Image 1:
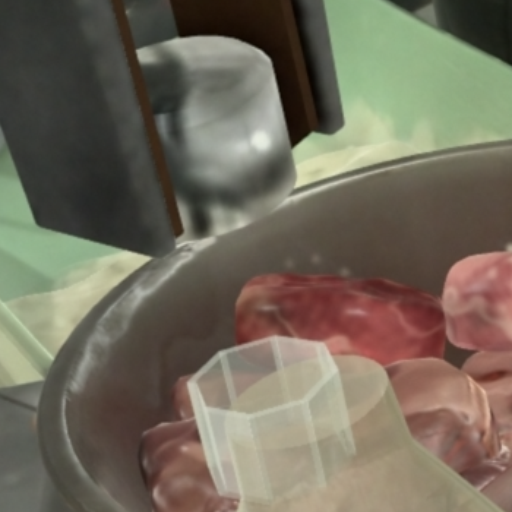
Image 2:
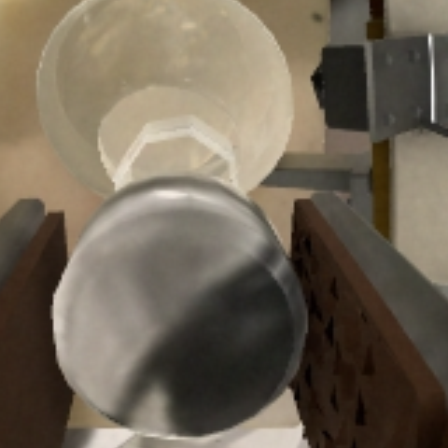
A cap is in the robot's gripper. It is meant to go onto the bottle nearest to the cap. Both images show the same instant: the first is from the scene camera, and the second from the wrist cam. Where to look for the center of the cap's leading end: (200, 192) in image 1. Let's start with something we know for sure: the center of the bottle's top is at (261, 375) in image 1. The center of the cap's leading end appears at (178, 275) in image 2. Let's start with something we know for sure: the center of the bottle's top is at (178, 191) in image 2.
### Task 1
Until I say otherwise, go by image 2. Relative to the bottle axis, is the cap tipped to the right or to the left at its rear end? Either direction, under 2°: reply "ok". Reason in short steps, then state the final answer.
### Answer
Leading end at (178, 275)
20 mm back along its center line: (179, 343)
If it were straight, that would be at (176, 343)
The difference has a component of 2.8 px to the right
At about 8.93 px/mm, that's 2.8 / 8.93 = 0.3 mm
Its rear end leans asin(0.3 / 20) = 1° that way, so its leading end points to the left
Answer: ok
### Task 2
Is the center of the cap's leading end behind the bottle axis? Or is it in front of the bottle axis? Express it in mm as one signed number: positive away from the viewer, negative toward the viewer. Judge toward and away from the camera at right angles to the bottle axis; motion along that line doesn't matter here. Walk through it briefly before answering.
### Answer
Image 2: leading end at (178, 275), bottle at (178, 191)
Image 1: leading end at (200, 192), bottle at (261, 375)
Let g be the gap along the axis, d the offset away from image 2's camera, and s the offset to the right in image 2
s ≈ 0.6 mm
In image 2 it looks 11.7 mm out along the axis: 0.26 g + 0.97 d - 0.01 s = 11.7
In image 1 it looks 29.2 mm out along the axis: 0.86 g + 0.4 d - 0.32 s = 29.2
Solving: g = 32.6 mm, d = 3.3 mm
Answer: 3.3
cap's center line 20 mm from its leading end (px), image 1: (170, 75)
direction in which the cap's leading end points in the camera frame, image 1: [0.18, 0.85, 0.50]
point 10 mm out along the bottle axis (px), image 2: (177, 206)
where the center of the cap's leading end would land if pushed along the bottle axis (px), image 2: (181, 209)
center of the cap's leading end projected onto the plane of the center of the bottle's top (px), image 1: (244, 372)
